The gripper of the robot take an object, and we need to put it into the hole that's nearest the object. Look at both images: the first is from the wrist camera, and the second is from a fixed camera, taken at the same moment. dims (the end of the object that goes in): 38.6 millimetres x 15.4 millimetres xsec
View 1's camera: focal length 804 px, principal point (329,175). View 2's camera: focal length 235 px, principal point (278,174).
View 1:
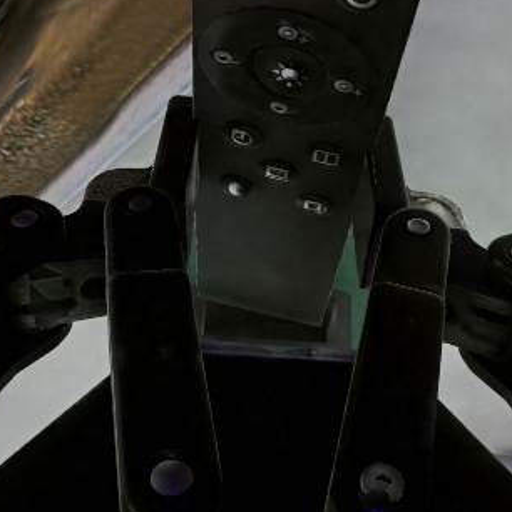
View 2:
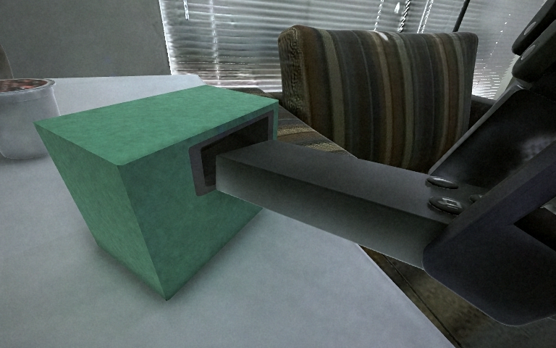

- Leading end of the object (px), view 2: (246,162)
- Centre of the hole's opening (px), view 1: (270,313)
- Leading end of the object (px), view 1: (264,291)
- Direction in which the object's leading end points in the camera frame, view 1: [-0.13, 0.55, 0.83]

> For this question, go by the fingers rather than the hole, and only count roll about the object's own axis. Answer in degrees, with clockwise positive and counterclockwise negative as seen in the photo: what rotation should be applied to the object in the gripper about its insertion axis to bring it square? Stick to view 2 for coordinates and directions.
-11.0°

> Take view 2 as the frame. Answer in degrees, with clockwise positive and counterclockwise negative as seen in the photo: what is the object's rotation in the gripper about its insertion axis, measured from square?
+11.0°

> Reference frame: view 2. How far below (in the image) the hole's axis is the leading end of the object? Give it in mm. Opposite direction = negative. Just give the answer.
4.3

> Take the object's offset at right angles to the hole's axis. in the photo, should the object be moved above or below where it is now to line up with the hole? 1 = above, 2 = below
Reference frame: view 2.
1

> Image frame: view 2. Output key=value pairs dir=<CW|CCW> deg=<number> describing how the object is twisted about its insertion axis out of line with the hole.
dir=CW deg=11.1

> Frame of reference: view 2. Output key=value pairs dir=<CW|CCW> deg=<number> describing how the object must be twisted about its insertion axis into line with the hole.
dir=CCW deg=11.1
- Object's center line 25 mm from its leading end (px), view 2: (299,178)
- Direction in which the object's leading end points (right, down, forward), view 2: [-0.86, -0.26, 0.43]
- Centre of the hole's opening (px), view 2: (240,149)
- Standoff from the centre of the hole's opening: 1.0 mm
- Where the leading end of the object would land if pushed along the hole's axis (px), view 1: (264,292)
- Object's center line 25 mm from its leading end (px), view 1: (270,253)

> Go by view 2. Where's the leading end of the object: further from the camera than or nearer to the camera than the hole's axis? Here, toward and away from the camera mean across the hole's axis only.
Further

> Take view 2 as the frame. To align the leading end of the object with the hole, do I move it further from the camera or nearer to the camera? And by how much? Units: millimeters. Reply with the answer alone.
Nearer, 5.7 mm
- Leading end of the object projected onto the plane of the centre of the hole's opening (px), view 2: (244,162)
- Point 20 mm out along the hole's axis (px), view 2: (283,164)
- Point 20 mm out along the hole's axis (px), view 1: (276,281)

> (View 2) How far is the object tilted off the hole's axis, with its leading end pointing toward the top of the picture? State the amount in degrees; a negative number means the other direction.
-2.7

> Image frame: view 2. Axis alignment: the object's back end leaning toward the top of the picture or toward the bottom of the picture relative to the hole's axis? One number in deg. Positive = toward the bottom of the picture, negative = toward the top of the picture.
-2.7
